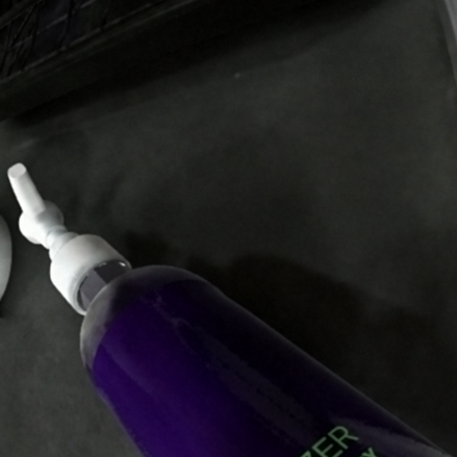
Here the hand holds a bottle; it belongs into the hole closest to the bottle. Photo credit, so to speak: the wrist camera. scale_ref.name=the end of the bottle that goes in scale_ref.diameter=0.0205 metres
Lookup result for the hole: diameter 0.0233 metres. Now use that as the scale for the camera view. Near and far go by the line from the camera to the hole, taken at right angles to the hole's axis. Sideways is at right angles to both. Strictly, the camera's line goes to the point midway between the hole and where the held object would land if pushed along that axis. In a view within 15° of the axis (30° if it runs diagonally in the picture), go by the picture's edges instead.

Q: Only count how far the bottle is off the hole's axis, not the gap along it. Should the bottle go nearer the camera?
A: No

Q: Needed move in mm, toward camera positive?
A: -5.7 mm

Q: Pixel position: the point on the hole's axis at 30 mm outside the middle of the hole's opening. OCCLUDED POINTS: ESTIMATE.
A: (151,335)

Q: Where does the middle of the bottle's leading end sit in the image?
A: (107,288)

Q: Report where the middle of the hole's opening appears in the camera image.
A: (103,287)

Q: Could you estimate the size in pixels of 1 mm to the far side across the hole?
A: 1.7

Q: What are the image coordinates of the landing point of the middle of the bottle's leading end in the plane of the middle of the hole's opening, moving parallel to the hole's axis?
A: (98,279)

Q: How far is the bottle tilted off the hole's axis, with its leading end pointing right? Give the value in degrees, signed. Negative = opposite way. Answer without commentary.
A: +1.0

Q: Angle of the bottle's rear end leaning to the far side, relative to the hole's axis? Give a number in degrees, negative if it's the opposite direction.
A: -11.3

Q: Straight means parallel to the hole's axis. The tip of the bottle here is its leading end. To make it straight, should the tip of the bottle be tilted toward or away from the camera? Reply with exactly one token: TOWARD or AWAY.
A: TOWARD

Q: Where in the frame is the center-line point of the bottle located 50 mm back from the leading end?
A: (184,368)
